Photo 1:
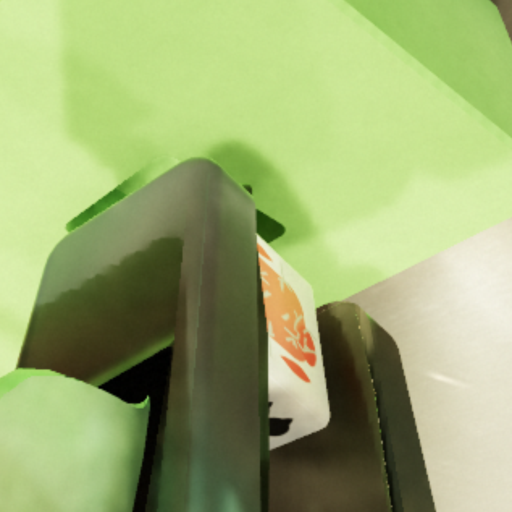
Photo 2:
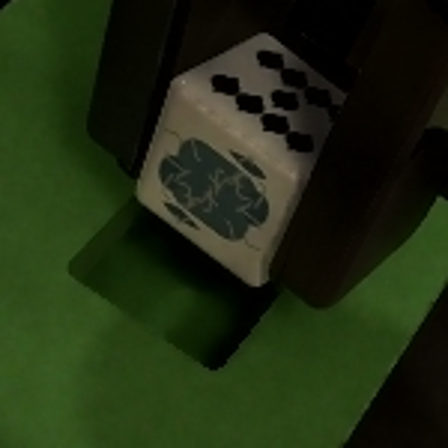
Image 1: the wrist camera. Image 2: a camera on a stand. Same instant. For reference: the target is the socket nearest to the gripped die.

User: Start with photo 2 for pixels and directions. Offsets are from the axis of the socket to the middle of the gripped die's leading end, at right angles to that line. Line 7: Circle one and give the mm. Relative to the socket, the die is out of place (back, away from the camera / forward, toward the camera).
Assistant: Back, away from the camera, 4.1 mm
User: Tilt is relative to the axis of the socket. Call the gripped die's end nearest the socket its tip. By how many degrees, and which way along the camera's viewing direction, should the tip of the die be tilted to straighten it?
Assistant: 8° away from the camera
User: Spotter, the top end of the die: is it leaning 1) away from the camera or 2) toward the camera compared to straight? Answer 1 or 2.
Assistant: 1
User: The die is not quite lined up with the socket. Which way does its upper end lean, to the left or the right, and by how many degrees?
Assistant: To the left, 4°
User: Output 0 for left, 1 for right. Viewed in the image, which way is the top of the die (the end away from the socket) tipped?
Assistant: 0
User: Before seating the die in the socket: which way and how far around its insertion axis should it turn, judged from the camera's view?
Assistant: counterclockwise 9°
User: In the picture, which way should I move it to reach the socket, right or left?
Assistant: left
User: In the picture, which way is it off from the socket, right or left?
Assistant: right
